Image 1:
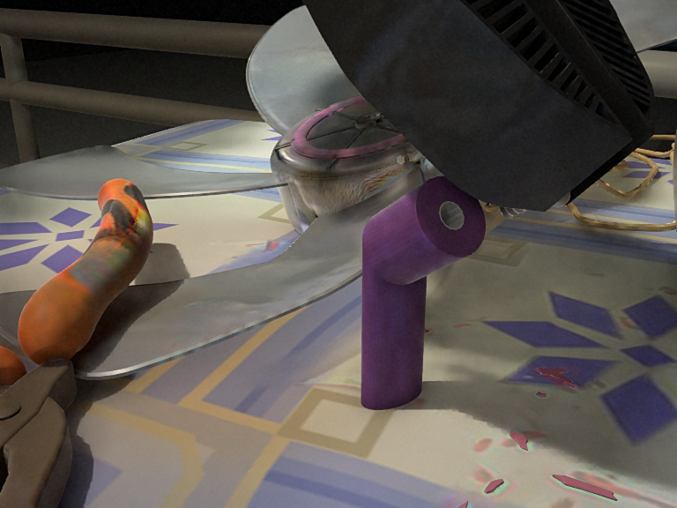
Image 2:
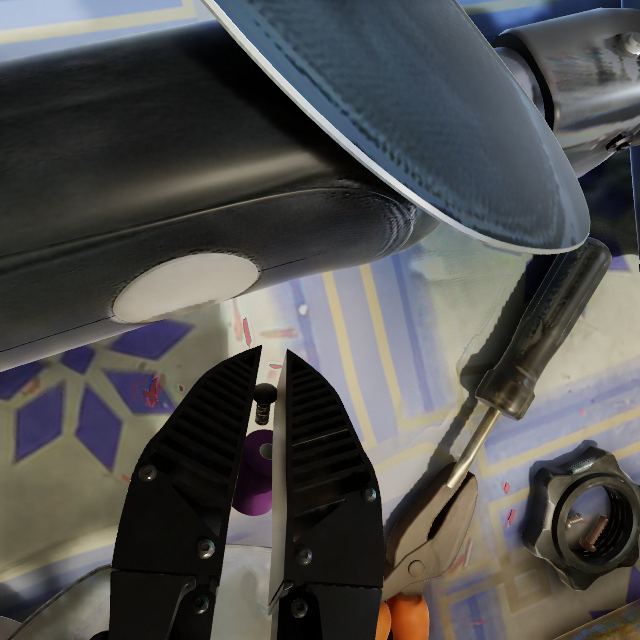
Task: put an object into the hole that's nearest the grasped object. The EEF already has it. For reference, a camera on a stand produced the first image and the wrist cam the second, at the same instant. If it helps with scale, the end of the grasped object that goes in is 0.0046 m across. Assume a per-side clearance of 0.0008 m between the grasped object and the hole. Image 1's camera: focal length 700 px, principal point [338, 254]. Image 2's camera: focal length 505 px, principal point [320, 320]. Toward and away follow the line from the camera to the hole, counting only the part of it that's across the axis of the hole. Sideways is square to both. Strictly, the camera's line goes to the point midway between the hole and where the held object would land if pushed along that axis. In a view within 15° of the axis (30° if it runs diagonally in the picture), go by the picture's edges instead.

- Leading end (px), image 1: [498, 212]
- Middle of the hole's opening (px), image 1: [451, 215]
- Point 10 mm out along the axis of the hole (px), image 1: [480, 199]
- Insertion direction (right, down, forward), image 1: [-0.46, 0.29, 0.84]
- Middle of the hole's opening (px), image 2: [269, 451]
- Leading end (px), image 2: [261, 424]
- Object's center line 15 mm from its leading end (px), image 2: [265, 391]
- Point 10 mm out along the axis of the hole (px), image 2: [277, 432]
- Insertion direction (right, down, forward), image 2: [-0.33, 0.77, 0.55]
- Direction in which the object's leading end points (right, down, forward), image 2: [-0.14, 0.81, 0.57]
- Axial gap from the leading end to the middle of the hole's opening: 8.4 mm
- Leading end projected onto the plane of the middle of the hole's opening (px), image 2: [254, 440]
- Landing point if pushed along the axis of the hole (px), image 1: [474, 225]

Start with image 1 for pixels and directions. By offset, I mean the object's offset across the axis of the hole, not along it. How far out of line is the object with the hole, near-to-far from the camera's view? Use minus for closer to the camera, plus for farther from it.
+4.5 mm

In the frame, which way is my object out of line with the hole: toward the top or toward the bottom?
bottom

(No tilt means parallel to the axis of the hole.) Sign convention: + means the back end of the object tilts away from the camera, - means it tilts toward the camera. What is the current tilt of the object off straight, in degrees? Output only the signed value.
+11

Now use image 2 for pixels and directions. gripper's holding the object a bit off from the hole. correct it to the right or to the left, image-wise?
to the right

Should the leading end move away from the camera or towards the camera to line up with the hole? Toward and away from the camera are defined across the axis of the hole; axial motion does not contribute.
Towards

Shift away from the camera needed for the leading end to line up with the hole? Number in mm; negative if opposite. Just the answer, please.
-1.8
